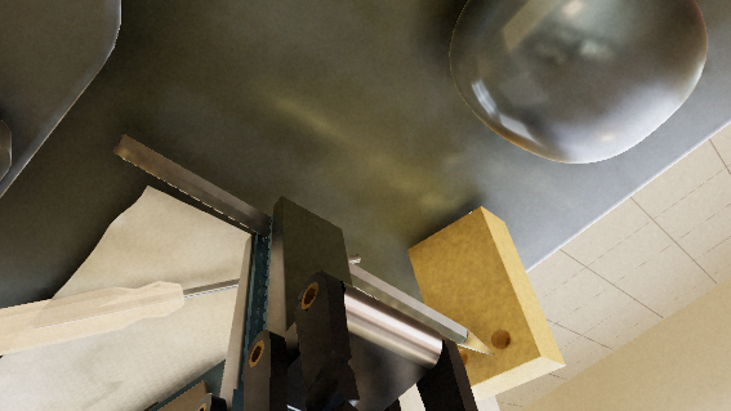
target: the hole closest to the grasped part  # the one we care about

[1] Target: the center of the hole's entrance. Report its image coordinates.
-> (500, 339)
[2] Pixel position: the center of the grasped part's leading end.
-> (493, 354)
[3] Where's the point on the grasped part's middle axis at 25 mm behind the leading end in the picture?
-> (442, 326)
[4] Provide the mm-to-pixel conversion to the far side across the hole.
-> 2.5
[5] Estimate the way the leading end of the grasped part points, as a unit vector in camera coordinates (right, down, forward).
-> [0.82, 0.47, 0.33]
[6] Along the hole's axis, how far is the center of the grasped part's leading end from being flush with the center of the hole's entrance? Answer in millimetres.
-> 4.6 mm
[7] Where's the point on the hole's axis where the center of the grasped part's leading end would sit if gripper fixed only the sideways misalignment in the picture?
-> (495, 337)
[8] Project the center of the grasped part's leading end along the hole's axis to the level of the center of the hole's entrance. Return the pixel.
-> (499, 356)
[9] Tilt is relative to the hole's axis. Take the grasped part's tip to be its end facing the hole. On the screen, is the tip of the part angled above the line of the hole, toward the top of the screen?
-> No
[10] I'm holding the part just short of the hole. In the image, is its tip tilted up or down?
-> Down
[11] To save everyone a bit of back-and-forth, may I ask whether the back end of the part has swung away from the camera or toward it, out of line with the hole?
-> Away
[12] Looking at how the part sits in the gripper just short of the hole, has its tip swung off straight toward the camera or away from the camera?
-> Its tip has swung 23° toward the camera.
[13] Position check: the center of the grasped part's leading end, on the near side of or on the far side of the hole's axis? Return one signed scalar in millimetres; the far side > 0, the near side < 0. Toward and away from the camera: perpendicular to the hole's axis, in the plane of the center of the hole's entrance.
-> -1.8
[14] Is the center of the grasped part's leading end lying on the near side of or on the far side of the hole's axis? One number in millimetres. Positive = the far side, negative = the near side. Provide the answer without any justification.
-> -1.8
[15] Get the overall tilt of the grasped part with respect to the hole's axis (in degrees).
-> 25
